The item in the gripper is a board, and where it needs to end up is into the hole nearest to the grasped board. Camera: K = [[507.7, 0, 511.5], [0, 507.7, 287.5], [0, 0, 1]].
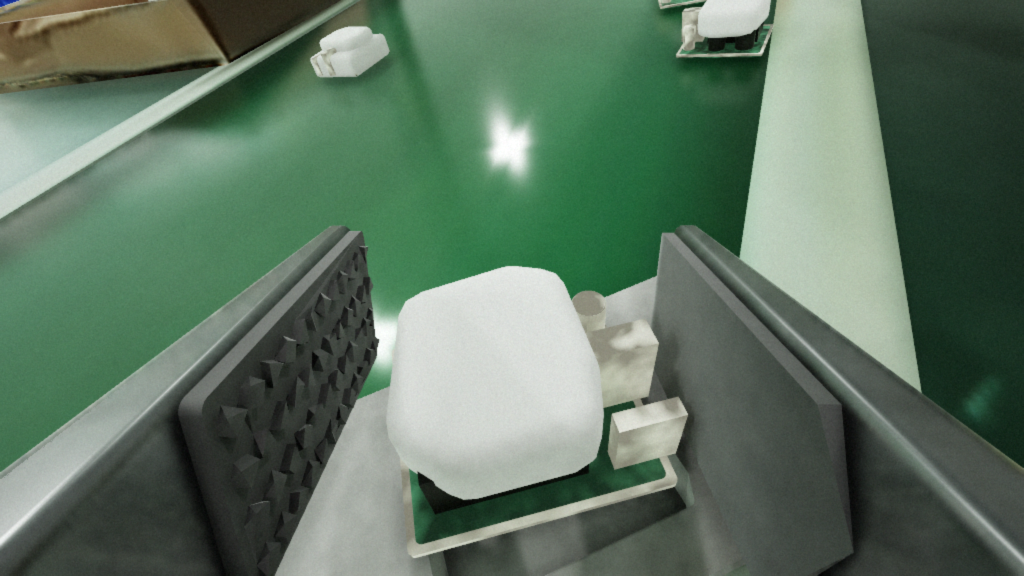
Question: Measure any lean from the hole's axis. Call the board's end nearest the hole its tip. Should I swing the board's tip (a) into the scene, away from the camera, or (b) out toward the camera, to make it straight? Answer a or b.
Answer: b

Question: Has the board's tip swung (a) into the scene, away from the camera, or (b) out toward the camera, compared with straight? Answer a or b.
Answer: a

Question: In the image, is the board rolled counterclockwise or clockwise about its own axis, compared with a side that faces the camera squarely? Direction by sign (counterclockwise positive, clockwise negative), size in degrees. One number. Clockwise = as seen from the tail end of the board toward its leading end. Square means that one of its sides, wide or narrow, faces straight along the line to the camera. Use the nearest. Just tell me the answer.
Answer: 6

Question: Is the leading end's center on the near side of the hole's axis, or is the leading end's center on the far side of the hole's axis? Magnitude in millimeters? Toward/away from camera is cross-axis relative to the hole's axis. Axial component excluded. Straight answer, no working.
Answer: far side, 2.9 mm

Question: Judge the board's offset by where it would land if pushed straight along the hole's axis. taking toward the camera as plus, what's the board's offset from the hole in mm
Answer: -2.9 mm

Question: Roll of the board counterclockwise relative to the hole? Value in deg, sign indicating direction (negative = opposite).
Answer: -7

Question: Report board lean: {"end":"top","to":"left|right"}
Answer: {"end":"top","to":"right"}

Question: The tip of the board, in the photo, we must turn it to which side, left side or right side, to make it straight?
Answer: right

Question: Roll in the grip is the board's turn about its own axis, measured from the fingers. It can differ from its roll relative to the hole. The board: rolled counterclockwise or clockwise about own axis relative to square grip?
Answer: counterclockwise

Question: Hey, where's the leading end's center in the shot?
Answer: (522, 411)

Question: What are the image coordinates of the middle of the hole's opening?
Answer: (531, 451)

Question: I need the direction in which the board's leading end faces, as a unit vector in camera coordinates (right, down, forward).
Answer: [0.09, 0.68, 0.73]

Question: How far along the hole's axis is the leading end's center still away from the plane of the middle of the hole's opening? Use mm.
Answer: 8.6 mm

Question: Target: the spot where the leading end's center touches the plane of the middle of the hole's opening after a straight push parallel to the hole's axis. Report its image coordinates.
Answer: (530, 436)

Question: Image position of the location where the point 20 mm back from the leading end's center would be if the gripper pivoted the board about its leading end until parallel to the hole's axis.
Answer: (496, 337)
